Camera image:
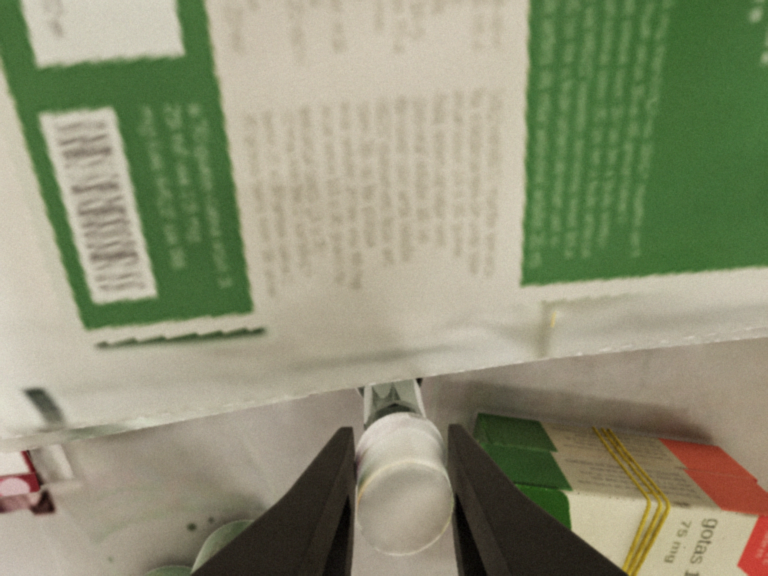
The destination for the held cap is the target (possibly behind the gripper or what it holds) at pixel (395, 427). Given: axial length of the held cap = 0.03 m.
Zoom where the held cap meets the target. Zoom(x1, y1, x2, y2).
zoom(190, 306, 460, 576)
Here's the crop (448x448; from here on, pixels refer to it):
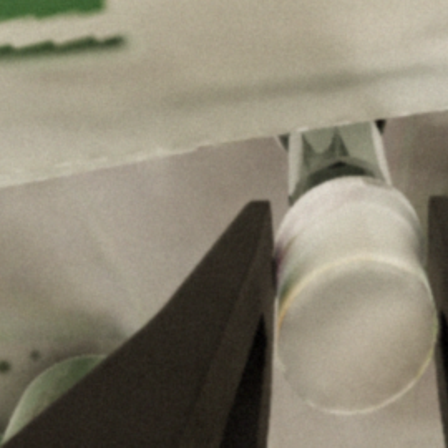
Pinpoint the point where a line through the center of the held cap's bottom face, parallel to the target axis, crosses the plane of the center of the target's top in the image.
[341, 190]
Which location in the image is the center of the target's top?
[341, 201]
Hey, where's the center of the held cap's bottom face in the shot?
[346, 245]
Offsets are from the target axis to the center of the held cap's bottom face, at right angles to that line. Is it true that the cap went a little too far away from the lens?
No
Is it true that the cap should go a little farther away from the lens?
Yes
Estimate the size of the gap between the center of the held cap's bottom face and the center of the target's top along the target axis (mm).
15
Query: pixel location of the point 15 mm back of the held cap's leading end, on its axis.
[351, 285]
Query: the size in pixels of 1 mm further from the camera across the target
5.3
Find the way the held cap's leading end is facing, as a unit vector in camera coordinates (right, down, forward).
[-0.01, -0.01, 1.00]
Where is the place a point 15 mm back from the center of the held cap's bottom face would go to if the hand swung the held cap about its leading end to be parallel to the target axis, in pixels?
[353, 314]
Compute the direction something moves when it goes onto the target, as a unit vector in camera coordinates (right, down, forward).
[-0.03, -0.27, 0.96]
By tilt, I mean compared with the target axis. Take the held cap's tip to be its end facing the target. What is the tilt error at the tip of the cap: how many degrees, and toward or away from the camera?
15° away from the camera
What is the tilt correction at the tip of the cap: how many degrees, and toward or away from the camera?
15° toward the camera
